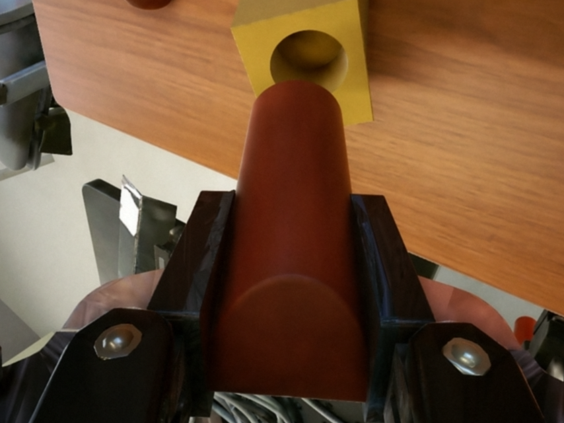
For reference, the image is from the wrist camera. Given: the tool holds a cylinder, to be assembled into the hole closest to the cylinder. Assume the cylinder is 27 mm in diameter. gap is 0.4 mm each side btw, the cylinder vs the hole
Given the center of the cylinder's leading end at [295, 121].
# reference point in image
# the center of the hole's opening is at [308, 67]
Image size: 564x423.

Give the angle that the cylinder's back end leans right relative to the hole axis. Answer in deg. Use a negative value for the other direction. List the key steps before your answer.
Leading end at [295, 121]
50 mm back along its center line: [291, 260]
If it were straight, that would be at [288, 270]
The difference has a component of 2.9 px right
At about 4.94 px/mm, that's 2.9 / 4.94 = 0.6 mm
Its back end leans asin(0.6 / 50) = 1° that way, so its leading end points left
=> 1
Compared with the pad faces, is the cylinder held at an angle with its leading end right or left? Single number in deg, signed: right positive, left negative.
1
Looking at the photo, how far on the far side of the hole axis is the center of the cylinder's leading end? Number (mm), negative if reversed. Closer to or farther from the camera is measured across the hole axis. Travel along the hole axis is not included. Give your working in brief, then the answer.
Leading end at [295, 121], hole at [308, 67]
Gap along the axis ≈ 34.0 mm
Pushed straight in, it lands at [298, 61]
Its miss has a component of 5.4 px closer to the camera
Scale that way ≈ 2.54 px/mm
Offset = 5.4 / 2.54 = 2.1 mm
=> -2.1
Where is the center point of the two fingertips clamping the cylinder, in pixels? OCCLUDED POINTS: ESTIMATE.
[291, 230]
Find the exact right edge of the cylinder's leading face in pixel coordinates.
[342, 121]
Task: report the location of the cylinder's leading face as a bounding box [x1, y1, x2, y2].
[250, 79, 342, 157]
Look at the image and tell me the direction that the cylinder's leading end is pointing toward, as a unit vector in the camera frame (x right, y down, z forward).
[0.05, -0.66, 0.75]
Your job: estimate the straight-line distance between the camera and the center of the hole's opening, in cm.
14.7 cm
